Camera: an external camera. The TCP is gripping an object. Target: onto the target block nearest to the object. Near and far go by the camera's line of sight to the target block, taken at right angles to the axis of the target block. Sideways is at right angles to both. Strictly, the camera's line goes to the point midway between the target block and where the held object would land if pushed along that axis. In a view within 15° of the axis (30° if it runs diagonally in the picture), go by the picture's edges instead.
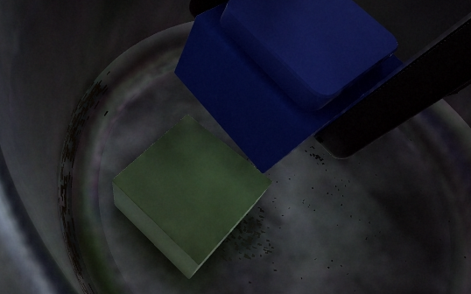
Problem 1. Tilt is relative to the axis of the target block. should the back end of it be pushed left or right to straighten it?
left
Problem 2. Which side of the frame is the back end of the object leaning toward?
Right
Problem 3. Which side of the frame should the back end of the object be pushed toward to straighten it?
Left
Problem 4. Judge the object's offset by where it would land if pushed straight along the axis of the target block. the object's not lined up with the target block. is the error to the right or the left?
to the right
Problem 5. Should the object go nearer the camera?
Yes
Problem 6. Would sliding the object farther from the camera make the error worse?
Yes
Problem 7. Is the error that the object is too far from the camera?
Yes
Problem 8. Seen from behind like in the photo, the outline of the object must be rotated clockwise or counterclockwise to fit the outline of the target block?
counterclockwise
